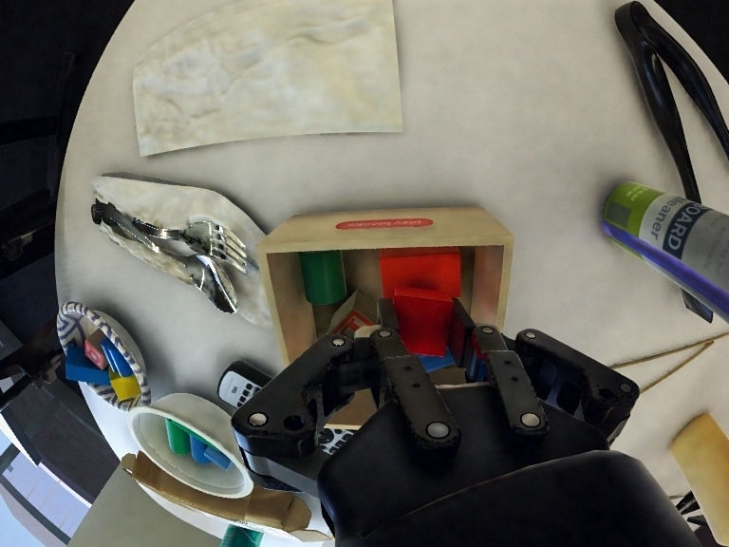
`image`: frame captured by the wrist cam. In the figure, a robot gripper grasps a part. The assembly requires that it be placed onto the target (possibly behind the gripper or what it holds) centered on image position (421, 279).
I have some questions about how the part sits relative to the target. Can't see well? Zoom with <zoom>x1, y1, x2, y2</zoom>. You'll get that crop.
<zoom>320, 210, 500, 390</zoom>
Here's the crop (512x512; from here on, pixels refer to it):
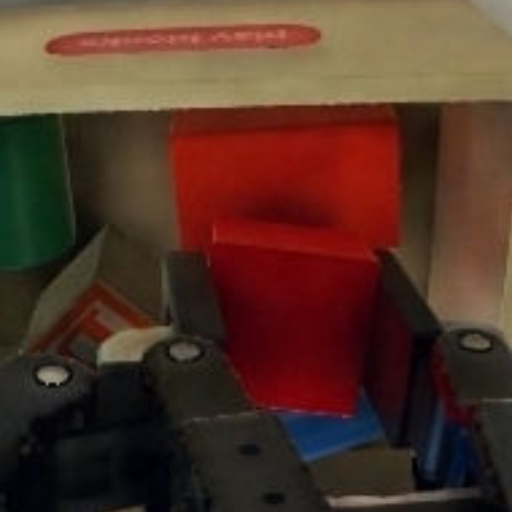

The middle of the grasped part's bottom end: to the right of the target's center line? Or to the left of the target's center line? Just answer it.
left

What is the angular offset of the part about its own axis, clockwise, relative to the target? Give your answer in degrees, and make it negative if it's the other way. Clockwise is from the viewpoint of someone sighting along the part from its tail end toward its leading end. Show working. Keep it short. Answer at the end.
Across its leading end, its midline runs from [207, 284] to [350, 301]
Matched to the target, that would run from [207, 298] to [351, 287]
So it's rolled about 12° clockwise
So: +12

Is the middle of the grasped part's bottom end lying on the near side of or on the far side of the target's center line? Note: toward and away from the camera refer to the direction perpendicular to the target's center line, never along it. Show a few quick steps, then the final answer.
Leading end at [279, 293], target at [288, 196]
Gap along the axis ≈ 10.1 mm
Pushed straight on, it lands at [277, 269]
Its miss has a component of 70.6 px to the far side
Scale that way ≈ 4.24 px/mm
Offset = 70.6 / 4.24 = 16.7 mm
So: far side

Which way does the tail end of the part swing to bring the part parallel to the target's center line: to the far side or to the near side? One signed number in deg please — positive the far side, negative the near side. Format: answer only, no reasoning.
+16

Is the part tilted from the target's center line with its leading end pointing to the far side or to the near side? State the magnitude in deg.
far side, 16°

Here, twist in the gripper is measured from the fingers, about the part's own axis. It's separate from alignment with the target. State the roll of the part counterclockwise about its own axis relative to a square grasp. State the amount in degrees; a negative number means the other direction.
-6
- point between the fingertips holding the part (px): [275, 293]
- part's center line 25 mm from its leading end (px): [284, 327]
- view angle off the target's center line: 25°
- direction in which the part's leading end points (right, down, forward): [0.12, -0.12, 0.98]
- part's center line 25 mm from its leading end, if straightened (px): [285, 361]
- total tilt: 16°
